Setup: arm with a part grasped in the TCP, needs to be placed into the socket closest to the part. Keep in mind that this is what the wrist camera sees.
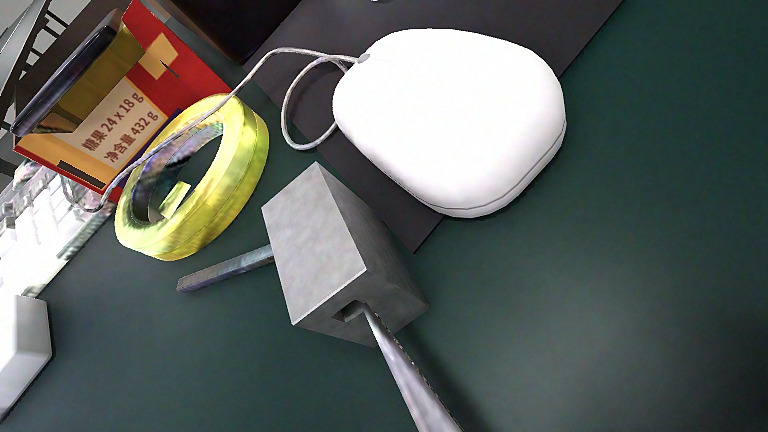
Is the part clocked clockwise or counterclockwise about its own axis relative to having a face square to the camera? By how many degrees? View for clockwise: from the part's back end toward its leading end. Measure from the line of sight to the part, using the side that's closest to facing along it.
Counterclockwise, 8°
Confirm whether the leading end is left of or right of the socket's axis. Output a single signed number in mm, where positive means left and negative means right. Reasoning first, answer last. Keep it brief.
Leading end at (368, 308), socket at (350, 311)
Gap along the axis ≈ 1.9 mm
Pushed straight in, it lands at (366, 303)
Its miss has a component of 17.7 px right
Scale that way ≈ 3.73 px/mm
Offset = 17.7 / 3.73 = 4.7 mm
Final answer: -4.7
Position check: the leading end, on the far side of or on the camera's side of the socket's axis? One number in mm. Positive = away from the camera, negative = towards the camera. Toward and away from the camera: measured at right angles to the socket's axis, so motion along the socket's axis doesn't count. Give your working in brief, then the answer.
Leading end at (368, 308), socket at (350, 311)
Gap along the axis ≈ 1.9 mm
Pushed straight in, it lands at (366, 303)
Its miss has a component of 1.2 px towards the camera
Scale that way ≈ 1.76 px/mm
Offset = 1.2 / 1.76 = 0.7 mm
Final answer: -0.7
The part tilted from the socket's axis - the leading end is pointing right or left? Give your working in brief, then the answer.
Leading end at (368, 308)
30 mm back along its center line: (431, 413)
If it were straight, that would be at (419, 425)
The difference has a component of 14.9 px right
At about 4.72 px/mm, that's 14.9 / 4.72 = 3.2 mm
Its back end leans asin(3.2 / 30) = 6° that way, so its leading end points left
Final answer: Left
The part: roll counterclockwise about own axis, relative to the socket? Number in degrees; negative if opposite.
-12
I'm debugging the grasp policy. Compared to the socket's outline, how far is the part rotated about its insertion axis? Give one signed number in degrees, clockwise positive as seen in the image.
12°
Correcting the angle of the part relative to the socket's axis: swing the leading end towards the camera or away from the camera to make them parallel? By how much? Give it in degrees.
Towards, 6°
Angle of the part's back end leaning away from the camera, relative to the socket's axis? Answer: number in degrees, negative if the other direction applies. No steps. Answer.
-6
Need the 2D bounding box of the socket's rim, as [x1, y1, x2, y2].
[331, 299, 368, 322]
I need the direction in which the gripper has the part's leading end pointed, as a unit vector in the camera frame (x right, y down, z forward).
[-0.47, -0.56, 0.68]
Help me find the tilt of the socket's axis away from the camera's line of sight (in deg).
62°
